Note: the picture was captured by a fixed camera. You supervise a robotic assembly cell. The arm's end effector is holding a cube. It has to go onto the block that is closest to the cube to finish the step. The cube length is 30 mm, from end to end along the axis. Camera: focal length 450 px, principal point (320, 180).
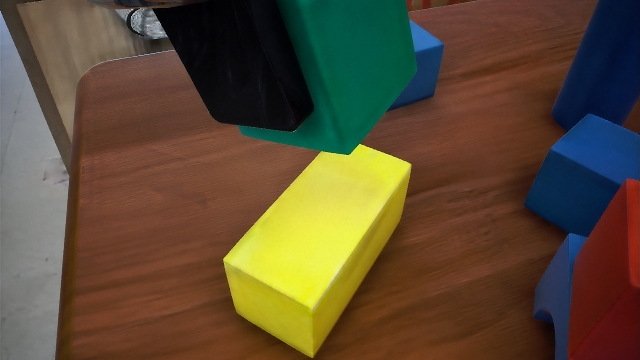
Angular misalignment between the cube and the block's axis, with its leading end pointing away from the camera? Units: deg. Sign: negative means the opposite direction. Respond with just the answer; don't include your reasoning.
-4

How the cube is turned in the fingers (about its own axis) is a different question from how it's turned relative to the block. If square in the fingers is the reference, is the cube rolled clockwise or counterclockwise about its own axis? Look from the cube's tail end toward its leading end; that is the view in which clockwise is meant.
clockwise

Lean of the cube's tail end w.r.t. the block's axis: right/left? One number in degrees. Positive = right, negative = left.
-17

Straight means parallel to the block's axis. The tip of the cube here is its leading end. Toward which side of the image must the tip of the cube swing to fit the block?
Left

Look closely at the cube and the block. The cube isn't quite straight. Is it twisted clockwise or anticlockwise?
clockwise

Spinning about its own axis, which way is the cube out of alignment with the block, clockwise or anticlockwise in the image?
It's out clockwise.

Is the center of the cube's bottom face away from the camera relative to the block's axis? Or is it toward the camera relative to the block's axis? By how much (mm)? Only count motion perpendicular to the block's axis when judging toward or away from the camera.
toward, 6.6 mm
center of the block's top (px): (326, 206)
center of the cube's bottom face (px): (329, 104)
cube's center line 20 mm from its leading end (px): (300, 16)
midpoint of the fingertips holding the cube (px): (313, 70)
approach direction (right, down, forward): [0.01, 0.71, 0.70]
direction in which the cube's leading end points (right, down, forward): [0.29, 0.73, 0.62]
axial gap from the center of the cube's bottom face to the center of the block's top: 40.0 mm
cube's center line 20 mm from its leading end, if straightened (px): (330, 14)
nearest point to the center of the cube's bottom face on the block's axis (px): (327, 87)
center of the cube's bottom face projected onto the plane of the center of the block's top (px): (328, 223)
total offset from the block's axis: 6.6 mm
